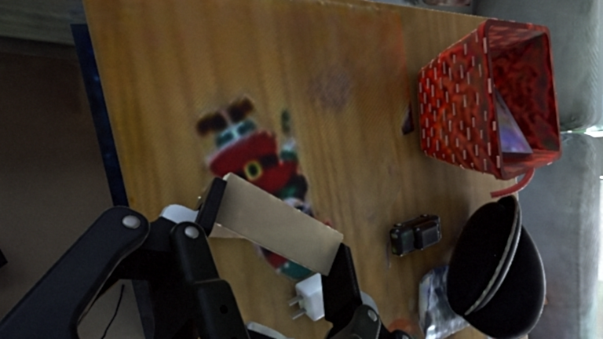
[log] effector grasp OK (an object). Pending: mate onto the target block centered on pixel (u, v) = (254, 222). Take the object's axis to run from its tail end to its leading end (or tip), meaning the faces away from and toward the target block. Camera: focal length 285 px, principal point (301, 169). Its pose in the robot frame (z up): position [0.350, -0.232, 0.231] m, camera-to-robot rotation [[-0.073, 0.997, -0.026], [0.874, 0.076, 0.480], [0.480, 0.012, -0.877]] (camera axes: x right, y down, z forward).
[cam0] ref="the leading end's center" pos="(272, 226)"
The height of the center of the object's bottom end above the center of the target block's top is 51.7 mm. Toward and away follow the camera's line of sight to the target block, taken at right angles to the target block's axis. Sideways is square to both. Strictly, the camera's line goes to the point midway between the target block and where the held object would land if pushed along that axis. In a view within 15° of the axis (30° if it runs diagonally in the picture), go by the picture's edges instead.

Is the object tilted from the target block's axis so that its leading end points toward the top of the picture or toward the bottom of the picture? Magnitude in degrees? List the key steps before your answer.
Leading end at (272, 226)
10 mm back along its center line: (279, 227)
If it were straight, that would be at (280, 229)
The difference has a component of 2.1 px toward the top of the picture
At about 1.9 px/mm, that's 2.1 / 1.9 = 1.1 mm
Its tail end leans asin(1.1 / 10) = 6° that way, so its leading end points toward the bottom of the picture
=> down, 6°

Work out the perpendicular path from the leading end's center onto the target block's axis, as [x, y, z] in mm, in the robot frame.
[6.9, 7.8, 0.0]

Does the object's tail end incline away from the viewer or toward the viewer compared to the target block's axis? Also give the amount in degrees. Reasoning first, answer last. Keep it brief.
Leading end at (272, 226)
10 mm back along its center line: (279, 227)
If it were straight, that would be at (280, 229)
The difference has a component of 1.8 px toward the viewer
At about 1.65 px/mm, that's 1.8 / 1.65 = 1.1 mm
Its tail end leans asin(1.1 / 10) = 6° that way, so its leading end points away from the viewer
=> toward, 6°

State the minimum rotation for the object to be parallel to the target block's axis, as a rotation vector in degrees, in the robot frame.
[-3, 9, 0]

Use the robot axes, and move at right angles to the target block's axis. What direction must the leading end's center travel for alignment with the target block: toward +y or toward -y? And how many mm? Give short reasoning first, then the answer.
Move toward the bottom of the picture ≈ 2.9 mm, along [0.91, -0.42, 0.00]
Move away from the viewer ≈ 9.9 mm, along [0.42, 0.91, 0.00]
y: 2.9 × -0.42 + 9.9 × 0.91 = 7.8 mm
=> +y, 7.8 mm

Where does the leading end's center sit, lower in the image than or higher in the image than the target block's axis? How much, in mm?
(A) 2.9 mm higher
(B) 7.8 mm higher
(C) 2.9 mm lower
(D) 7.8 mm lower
A

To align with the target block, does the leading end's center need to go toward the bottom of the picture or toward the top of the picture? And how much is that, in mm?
down, 2.9 mm

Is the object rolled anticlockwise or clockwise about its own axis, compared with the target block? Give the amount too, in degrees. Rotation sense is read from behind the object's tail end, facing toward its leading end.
clockwise, 22°

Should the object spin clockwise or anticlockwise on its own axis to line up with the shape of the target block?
anticlockwise

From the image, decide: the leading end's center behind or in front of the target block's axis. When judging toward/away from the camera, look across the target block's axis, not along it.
in front

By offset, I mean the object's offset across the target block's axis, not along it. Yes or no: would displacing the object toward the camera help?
No
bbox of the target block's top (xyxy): [199, 200, 301, 240]
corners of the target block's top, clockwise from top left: (204, 200), (301, 209), (296, 240), (199, 237)
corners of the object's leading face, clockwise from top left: (224, 175), (331, 233), (316, 272), (201, 217)
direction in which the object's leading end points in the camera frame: [-0.44, 0.14, 0.89]
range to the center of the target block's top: 21.8 cm
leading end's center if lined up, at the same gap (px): (284, 237)
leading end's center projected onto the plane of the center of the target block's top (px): (245, 213)
